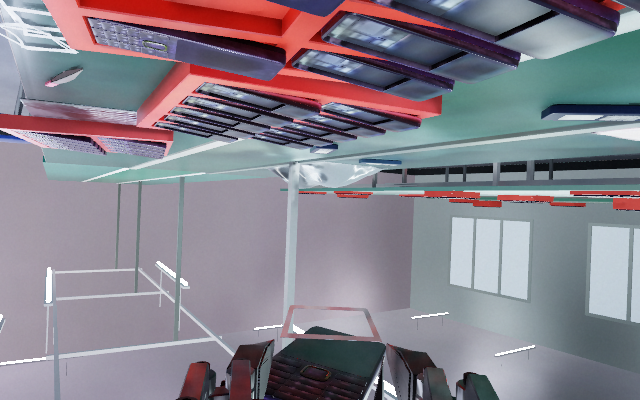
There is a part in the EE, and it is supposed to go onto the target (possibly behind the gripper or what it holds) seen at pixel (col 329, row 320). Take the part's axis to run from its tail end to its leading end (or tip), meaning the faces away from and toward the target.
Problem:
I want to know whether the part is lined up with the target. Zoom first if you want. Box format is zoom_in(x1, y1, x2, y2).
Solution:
zoom_in(170, 140, 430, 400)
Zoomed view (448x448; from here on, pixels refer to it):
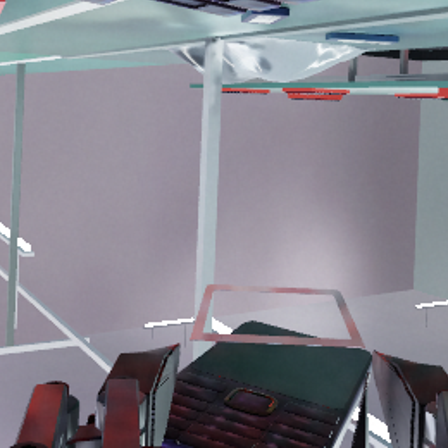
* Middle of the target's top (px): (275, 311)
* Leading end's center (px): (271, 377)
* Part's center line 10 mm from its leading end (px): (266, 407)
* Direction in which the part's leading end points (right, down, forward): [0.18, -0.98, 0.00]
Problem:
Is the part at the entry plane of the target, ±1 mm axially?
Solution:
No
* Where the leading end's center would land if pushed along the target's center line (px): (274, 311)
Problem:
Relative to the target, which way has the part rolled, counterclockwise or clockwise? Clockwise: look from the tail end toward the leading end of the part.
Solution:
Counterclockwise
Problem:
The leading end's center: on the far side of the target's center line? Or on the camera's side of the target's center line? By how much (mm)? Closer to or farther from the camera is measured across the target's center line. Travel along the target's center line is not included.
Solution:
0.0 mm
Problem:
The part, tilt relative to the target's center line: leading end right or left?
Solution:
Right
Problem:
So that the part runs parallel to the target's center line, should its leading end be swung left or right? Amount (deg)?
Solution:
8 degrees left
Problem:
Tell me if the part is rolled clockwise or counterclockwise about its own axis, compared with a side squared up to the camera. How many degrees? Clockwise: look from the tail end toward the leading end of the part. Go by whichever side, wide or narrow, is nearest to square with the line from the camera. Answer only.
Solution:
11 degrees counterclockwise
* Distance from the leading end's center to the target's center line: 0.2 mm
